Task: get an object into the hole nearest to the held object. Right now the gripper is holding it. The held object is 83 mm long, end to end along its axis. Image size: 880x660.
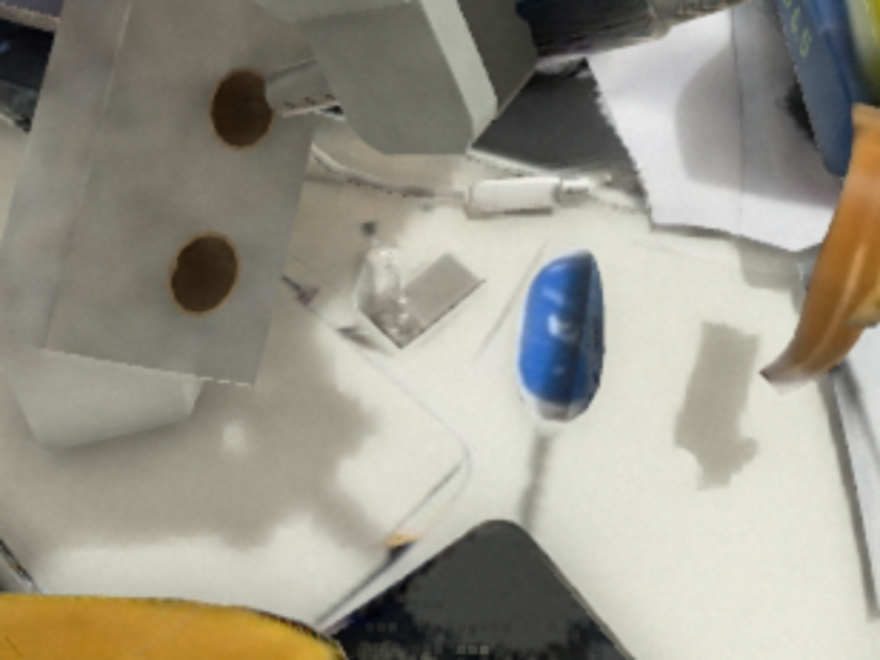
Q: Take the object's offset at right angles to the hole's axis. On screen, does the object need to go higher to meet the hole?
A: No
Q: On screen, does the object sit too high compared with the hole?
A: Yes
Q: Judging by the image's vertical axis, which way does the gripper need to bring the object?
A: Down
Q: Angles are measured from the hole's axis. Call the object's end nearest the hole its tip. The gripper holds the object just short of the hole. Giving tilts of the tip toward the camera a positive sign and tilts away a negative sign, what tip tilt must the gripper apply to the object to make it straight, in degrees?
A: +4°
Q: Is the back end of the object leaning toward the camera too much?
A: Yes
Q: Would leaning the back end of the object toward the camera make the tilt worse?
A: Yes
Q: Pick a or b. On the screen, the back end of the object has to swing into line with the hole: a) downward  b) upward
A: a
